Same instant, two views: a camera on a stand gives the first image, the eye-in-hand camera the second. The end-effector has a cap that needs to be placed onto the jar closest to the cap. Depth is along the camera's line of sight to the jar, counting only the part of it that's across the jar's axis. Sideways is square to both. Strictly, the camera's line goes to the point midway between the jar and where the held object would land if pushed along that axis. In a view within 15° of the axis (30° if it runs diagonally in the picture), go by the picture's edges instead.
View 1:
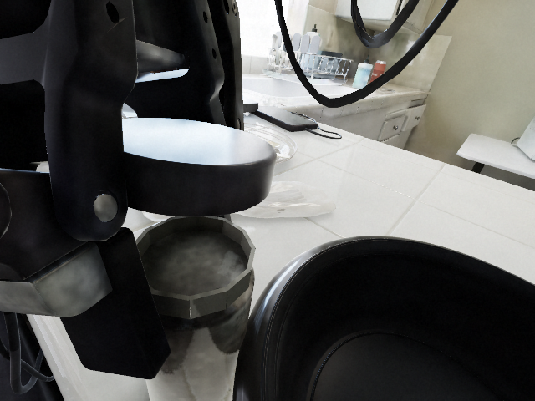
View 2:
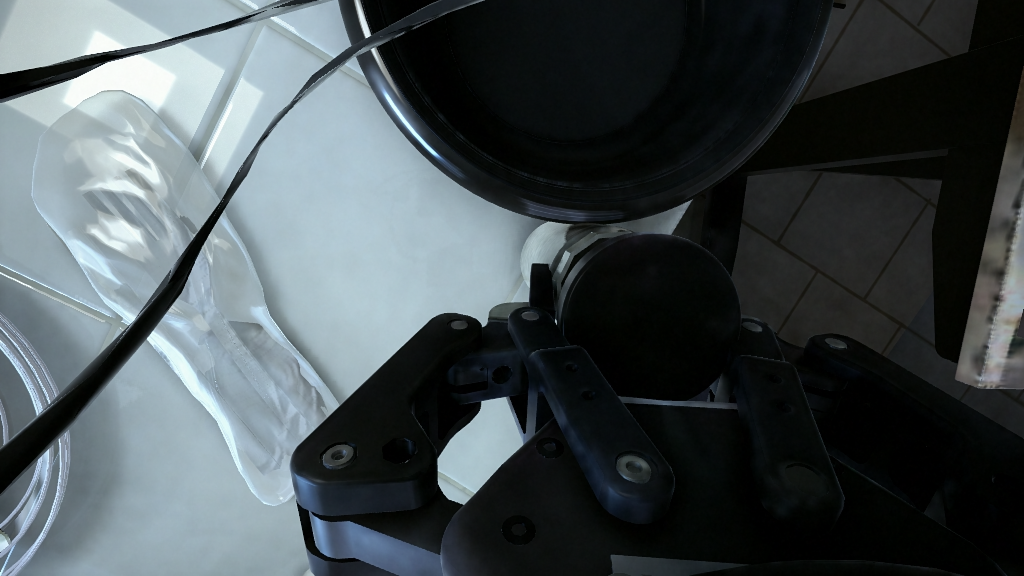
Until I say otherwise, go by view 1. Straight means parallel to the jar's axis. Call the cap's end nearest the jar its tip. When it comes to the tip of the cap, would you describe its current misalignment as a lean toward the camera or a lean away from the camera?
Toward
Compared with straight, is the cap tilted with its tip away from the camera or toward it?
It's tilted with its tip toward the camera.
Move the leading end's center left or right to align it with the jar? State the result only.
Right
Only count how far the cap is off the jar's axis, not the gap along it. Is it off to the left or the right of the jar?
left
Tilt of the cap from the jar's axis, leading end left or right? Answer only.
Left
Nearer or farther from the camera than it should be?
farther
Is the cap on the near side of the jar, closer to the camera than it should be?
No
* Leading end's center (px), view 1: (190, 176)
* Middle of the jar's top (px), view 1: (195, 248)
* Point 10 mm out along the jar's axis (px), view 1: (194, 223)
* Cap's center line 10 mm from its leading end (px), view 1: (191, 140)
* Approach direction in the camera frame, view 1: [-0.13, 0.85, 0.51]
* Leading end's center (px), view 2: (639, 315)
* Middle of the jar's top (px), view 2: (616, 291)
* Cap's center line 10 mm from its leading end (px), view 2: (650, 324)
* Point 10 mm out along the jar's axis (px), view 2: (626, 298)
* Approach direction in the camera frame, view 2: [-0.10, -0.18, 0.98]
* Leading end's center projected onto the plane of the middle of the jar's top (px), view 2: (611, 297)
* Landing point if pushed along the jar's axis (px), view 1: (191, 244)
